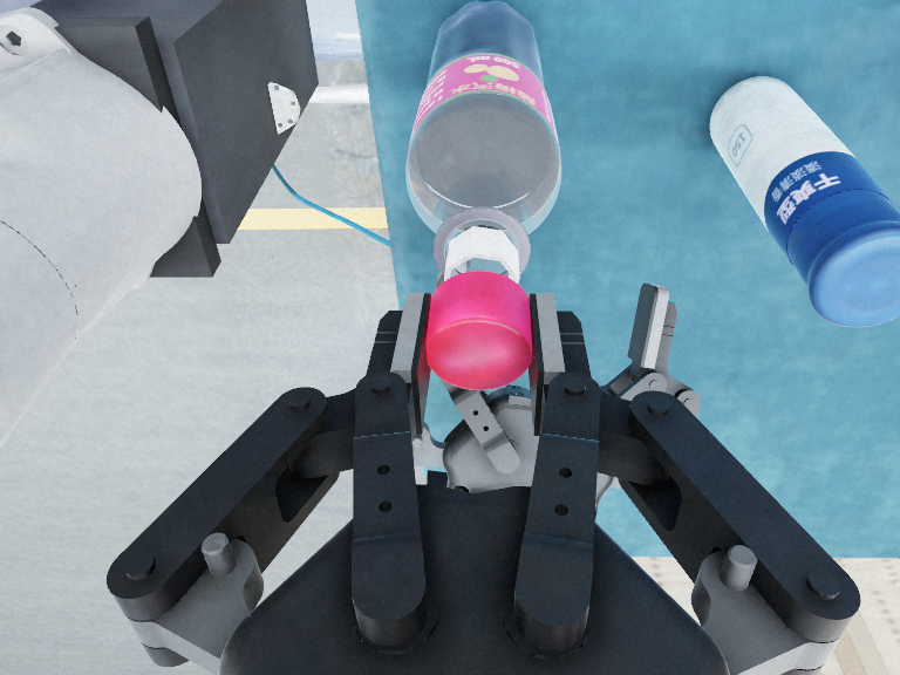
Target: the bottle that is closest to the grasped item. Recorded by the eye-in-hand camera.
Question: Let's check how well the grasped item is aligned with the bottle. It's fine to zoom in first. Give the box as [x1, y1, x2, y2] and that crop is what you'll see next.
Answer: [380, 180, 590, 390]
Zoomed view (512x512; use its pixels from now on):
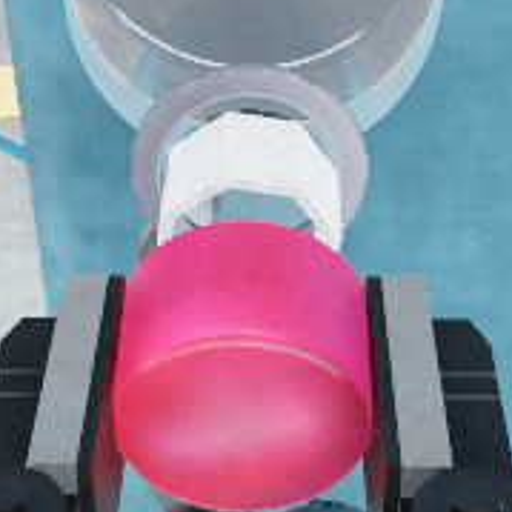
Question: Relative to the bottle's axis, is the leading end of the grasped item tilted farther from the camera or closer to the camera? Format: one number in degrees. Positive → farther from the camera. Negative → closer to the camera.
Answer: -4.8
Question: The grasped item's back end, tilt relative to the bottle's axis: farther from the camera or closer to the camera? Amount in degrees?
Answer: farther, 4.8°
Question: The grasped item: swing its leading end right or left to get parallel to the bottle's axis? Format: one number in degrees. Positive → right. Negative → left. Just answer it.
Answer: -0.8
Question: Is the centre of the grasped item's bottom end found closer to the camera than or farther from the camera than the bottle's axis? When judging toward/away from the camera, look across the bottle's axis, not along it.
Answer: closer
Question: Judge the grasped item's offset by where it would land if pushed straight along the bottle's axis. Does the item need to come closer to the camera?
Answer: No.
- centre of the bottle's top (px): (246, 256)
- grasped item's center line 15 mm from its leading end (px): (241, 406)
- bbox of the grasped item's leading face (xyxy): [121, 221, 368, 404]
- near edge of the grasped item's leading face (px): (247, 221)
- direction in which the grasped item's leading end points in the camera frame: [0.06, -0.70, 0.71]
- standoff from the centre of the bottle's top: 0.016 m
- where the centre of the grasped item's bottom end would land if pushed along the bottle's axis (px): (246, 242)
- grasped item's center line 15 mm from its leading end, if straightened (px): (243, 398)
